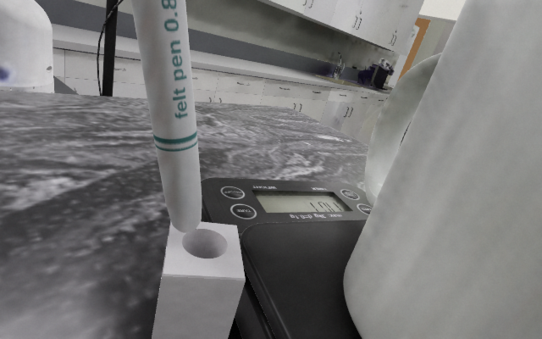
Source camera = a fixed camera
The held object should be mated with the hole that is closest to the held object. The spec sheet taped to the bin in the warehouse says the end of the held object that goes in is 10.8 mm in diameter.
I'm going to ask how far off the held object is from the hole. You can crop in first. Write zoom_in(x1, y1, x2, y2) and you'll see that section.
zoom_in(100, 110, 300, 310)
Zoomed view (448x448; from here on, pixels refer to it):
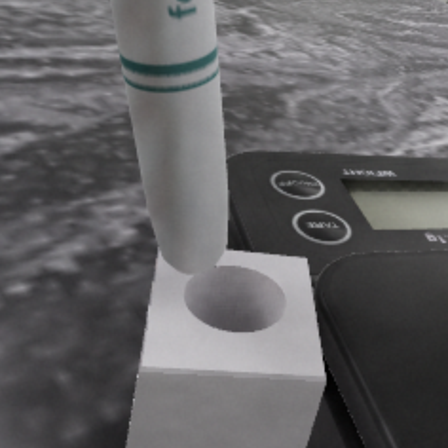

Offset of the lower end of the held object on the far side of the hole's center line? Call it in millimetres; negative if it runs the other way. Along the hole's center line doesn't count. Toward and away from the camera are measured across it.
-0.6

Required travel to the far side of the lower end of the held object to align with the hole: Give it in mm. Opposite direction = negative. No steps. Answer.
0.6

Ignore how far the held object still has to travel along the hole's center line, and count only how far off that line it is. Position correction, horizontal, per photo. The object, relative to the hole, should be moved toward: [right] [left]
Right

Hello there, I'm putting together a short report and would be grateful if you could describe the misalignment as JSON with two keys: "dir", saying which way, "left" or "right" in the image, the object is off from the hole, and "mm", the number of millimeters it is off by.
{"dir": "left", "mm": 6.5}

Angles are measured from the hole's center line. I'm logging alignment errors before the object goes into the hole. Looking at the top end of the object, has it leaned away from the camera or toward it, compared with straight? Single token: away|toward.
toward

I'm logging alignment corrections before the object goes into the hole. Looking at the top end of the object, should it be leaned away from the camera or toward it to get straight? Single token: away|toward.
away

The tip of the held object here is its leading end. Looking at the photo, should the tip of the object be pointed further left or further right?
It should be pointed further left.

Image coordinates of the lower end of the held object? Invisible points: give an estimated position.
(196, 262)

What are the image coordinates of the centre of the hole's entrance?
(236, 297)

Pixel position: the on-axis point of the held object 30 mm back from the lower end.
(172, 68)

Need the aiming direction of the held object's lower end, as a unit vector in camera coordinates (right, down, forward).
[-0.04, 0.86, 0.51]

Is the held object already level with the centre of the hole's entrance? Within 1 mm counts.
No

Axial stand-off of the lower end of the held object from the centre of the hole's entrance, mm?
5.3 mm

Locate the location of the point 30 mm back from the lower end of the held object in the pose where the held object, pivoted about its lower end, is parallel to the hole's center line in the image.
(233, 65)

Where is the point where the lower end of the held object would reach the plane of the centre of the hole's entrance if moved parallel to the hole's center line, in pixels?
(190, 292)
